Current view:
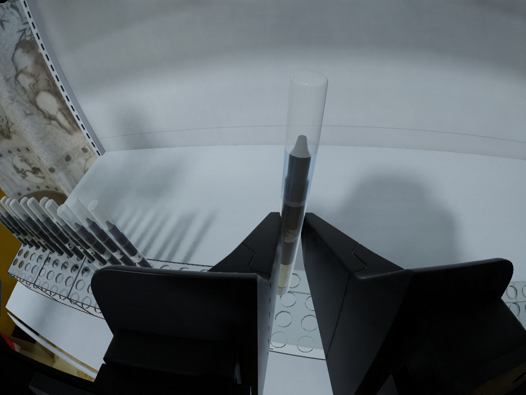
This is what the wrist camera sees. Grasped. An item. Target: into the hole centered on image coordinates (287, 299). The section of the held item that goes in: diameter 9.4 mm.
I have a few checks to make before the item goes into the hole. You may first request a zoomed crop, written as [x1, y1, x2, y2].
[230, 240, 330, 340]
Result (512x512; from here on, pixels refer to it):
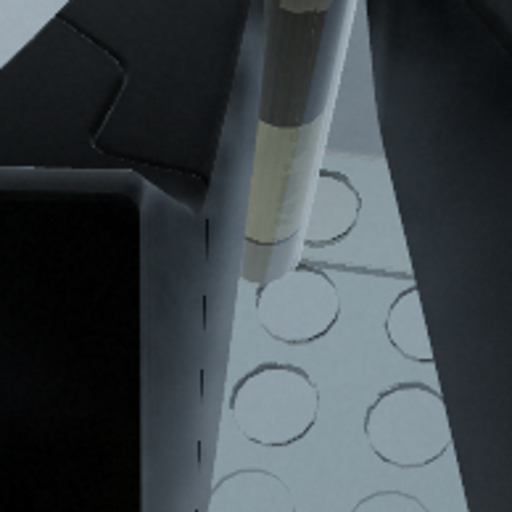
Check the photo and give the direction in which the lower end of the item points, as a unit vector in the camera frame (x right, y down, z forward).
[0.00, 0.66, 0.75]
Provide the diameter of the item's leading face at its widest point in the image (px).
80 px
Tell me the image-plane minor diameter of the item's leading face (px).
72 px
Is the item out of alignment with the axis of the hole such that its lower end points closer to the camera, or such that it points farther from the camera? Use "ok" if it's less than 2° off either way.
Farther
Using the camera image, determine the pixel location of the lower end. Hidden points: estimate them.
[260, 251]
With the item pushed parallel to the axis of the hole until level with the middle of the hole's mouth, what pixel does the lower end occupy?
[287, 339]
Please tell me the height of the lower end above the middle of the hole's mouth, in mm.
32.2 mm
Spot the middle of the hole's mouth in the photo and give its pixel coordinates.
[297, 302]
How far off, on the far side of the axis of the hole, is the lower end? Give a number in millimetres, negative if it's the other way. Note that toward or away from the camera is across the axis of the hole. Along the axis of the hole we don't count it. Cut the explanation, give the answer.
-5.2
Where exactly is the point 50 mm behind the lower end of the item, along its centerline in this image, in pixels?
[293, 40]
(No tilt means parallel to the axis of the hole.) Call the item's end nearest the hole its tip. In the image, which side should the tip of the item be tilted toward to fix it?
Right
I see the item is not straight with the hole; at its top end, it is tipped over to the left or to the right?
It is tipped to the right.
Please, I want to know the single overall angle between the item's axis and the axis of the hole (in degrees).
10.1°
